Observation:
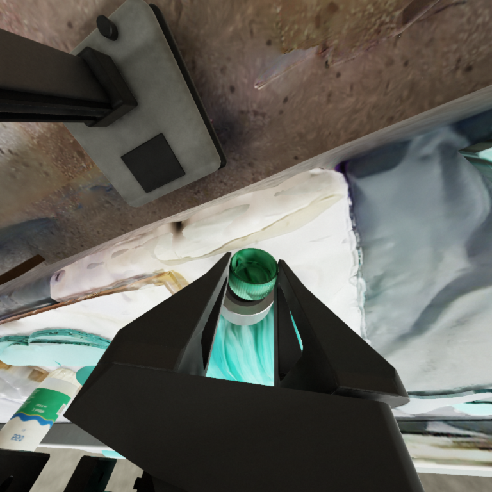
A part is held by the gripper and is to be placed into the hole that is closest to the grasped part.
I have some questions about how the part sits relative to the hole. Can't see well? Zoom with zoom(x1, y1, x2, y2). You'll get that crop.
zoom(200, 240, 310, 350)
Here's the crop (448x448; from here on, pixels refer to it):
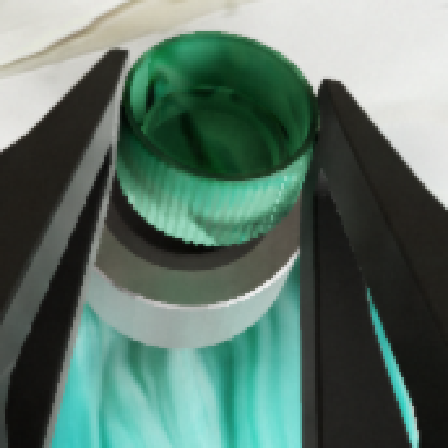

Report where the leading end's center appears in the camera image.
[208, 165]

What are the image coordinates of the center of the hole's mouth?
[188, 177]

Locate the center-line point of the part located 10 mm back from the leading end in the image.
[215, 127]

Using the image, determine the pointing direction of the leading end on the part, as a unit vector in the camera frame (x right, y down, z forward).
[-0.11, 0.74, 0.67]

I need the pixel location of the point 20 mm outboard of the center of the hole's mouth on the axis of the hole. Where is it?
[196, 128]

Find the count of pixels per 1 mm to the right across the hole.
4.8

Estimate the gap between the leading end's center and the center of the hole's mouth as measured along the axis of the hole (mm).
28

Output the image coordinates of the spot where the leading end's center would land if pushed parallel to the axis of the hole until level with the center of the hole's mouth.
[194, 233]

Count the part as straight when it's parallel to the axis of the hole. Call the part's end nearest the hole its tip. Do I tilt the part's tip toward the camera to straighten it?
No.

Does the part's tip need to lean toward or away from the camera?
It needs to lean away from the camera.

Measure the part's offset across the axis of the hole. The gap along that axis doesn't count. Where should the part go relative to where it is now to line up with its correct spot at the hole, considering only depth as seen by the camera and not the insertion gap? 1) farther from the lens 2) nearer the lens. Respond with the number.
1
